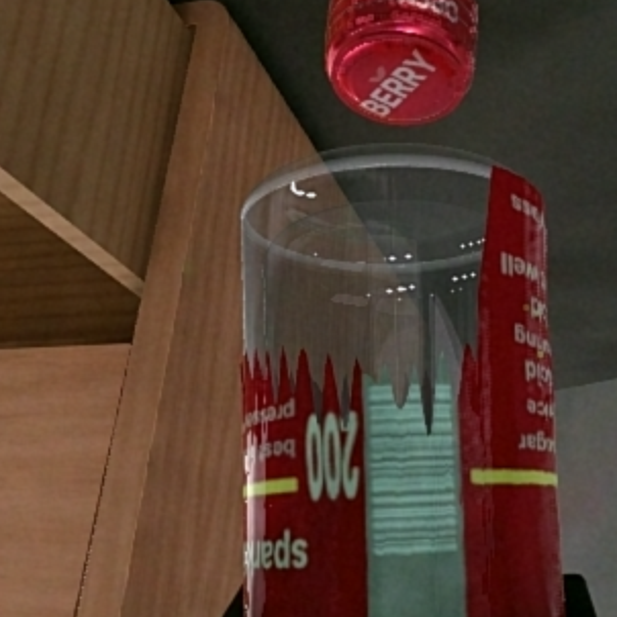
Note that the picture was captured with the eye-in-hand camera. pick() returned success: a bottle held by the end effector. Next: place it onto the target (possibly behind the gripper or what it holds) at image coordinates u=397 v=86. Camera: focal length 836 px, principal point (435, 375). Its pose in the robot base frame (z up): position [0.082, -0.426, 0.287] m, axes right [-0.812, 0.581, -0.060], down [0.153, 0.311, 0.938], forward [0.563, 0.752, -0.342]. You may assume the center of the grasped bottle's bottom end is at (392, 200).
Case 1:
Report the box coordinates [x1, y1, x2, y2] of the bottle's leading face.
[251, 136, 530, 246]
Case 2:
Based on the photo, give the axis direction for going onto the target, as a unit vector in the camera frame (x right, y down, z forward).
[0.06, -0.94, 0.34]
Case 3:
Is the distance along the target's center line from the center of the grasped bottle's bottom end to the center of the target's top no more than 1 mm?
no
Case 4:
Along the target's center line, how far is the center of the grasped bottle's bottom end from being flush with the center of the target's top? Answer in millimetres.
21.0 mm
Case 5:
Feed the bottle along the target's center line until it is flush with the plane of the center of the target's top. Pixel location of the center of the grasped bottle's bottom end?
(401, 104)
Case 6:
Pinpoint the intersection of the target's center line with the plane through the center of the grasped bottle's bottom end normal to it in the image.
(388, 184)
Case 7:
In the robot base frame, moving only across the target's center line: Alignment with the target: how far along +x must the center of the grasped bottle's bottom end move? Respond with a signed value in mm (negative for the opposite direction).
-2.6
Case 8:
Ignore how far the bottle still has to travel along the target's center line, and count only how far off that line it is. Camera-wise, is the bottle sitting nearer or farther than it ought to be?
farther
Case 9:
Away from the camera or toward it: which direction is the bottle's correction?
Toward the camera.
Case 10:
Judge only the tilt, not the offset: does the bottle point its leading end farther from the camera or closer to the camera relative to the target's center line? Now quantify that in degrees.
9° closer
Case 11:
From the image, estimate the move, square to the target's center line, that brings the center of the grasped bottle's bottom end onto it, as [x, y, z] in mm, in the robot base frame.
[-2.6, -4.3, 0.0]
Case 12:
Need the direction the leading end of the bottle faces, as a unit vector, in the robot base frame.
[-0.02, -0.19, -0.98]
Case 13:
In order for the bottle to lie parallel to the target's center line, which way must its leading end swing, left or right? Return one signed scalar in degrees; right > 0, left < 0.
6
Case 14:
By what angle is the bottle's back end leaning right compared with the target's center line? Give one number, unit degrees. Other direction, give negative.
6
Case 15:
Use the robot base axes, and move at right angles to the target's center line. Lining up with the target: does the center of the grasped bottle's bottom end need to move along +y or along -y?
-y
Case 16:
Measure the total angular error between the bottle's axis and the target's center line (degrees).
11
